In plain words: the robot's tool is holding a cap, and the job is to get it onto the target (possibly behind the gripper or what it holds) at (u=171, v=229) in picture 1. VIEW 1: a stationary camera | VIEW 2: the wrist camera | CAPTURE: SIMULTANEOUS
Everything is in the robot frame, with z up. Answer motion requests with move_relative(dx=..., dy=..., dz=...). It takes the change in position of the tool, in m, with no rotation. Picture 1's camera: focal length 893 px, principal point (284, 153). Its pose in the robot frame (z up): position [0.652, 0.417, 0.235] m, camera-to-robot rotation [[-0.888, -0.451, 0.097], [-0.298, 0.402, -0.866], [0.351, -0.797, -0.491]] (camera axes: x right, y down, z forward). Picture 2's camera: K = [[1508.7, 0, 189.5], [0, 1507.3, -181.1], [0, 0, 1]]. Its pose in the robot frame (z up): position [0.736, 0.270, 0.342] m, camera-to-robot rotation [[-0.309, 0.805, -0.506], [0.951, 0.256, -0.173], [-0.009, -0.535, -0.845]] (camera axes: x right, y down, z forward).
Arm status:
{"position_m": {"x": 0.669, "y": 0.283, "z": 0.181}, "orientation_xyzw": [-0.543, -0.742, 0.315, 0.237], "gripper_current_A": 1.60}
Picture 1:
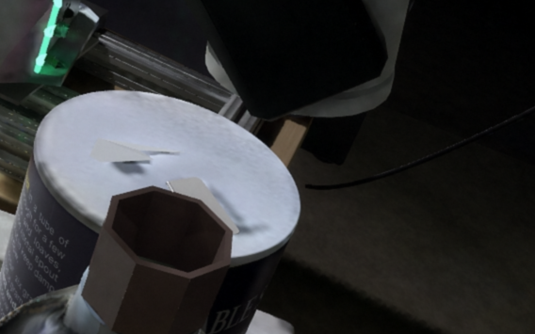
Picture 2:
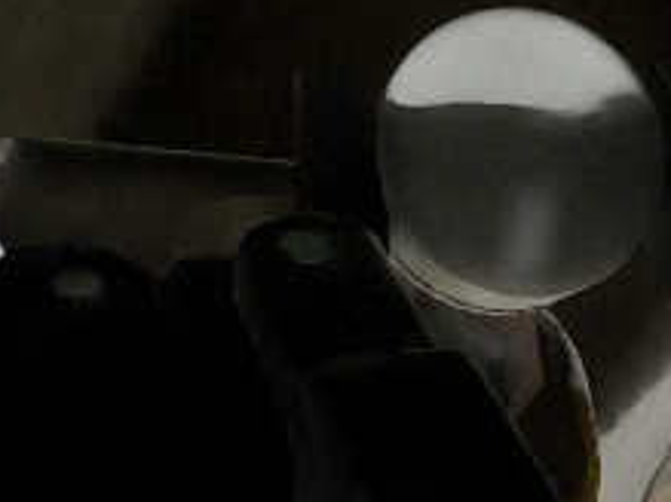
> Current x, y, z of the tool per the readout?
{"x": 0.669, "y": 0.283, "z": 0.181}
